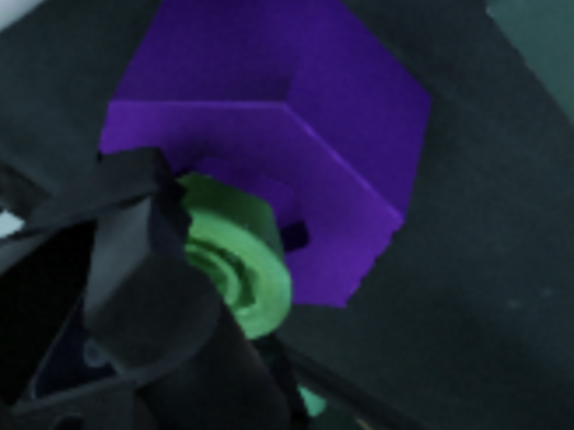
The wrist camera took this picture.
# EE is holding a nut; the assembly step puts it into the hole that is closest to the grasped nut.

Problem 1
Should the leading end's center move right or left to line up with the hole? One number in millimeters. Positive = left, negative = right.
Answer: -2.5
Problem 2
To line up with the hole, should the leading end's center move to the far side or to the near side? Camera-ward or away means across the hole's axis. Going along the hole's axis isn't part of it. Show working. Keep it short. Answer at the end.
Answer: Leading end at x=214, y=226, hole at x=234, y=213
Gap along the axis ≈ 6.4 mm
Pushed straight in, it lands at x=224, y=200
Its miss has a component of 8.8 px to the near side
Scale that way ≈ 3.25 px/mm
Offset = 8.8 / 3.25 = 2.7 mm
Answer: Far side
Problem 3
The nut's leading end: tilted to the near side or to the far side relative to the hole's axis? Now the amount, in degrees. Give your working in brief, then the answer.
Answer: Leading end at x=214, y=226
10 mm back along its center line: x=197, y=267
If it were straight, that would be at x=197, y=270
The difference has a component of 2.9 px to the near side
At about 3.13 px/mm, that's 2.9 / 3.13 = 0.9 mm
Its rear end leans asin(0.9 / 10) = 5° that way, so its leading end points to the far side
Answer: Far side, 5 deg
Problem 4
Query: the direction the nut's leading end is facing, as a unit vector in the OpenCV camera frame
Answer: [0.30, -0.63, 0.71]
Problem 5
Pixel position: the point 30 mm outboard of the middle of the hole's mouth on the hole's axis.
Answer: x=183, y=347
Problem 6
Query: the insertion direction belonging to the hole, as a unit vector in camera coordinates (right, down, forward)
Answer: [0.30, -0.70, 0.65]
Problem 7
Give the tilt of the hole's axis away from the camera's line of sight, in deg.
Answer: 54 deg
